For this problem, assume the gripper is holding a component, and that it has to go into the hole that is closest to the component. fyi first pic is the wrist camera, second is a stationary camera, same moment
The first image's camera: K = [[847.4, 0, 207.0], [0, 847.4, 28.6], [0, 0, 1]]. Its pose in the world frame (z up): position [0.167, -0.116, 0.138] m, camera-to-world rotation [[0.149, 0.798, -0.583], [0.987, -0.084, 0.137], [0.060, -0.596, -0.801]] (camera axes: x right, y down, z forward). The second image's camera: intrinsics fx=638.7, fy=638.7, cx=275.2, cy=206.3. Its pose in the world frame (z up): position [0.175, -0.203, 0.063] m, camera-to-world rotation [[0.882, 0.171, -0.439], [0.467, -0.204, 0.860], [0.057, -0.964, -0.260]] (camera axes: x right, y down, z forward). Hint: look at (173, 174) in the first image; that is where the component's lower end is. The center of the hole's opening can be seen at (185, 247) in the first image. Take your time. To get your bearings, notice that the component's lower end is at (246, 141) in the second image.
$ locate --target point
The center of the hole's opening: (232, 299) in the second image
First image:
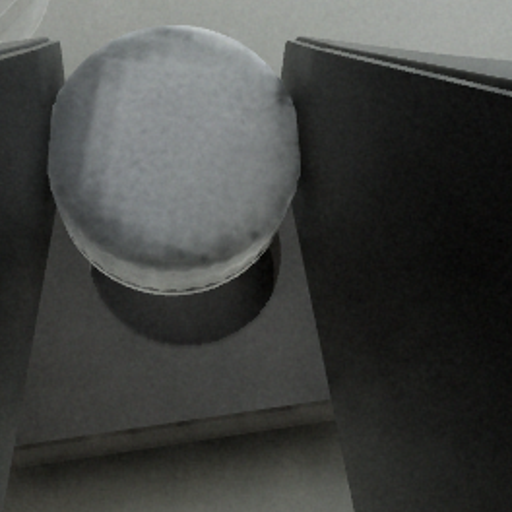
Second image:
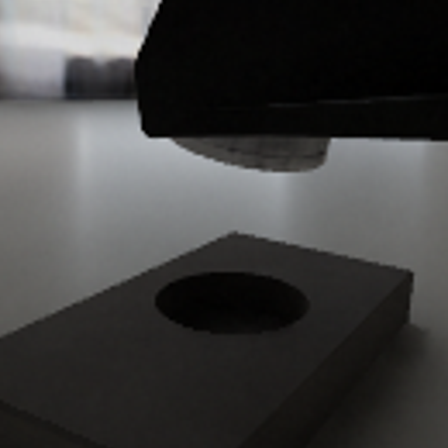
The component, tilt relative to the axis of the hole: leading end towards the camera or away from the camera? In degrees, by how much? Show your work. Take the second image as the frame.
If it were straight, the component would be seen about 81° from end-on
It's seen about 73° from end-on
Its top leans 81 - 73 = 8° towards the camera, so its leading end points away from the camera
So: Away, 8 degrees
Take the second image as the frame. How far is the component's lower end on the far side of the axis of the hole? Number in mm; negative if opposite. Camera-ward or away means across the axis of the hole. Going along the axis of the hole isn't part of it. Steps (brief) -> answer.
The second image: leading end at (246, 141), hole at (232, 299)
The first image: leading end at (173, 174), hole at (185, 247)
Let g be the gap along the axis, d the offset away from the second image's camera, and s the offset to the right in the second image
s ≈ 1.2 mm
In the second image it looks 27.4 mm out along the axis: 0.92 g + 0.4 d = 27.4
In the first image it looks -2.3 mm across the axis (right is positive): 0.73 d + 0.69 s = -2.3
Solving: g = 31.6 mm, d = -4.3 mm
So: -4.3
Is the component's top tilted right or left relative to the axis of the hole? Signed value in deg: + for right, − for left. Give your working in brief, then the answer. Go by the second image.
Leading end at (246, 141)
10 mm back along its center line: (257, 85)
If it were straight, that would be at (249, 83)
The difference has a component of 8.0 px right
At about 5.89 px/mm, that's 8.0 / 5.89 = 1.4 mm
Its top leans asin(1.4 / 10) = 8° that way, so its leading end points left
So: +8
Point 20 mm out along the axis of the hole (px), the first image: (191, 190)
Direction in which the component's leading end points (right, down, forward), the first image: [-0.05, 0.44, 0.90]
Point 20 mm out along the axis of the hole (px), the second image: (237, 200)
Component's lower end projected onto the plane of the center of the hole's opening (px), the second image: (238, 309)
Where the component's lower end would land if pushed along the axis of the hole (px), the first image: (167, 270)
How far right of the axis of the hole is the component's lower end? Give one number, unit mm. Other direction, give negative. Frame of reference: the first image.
-2.4
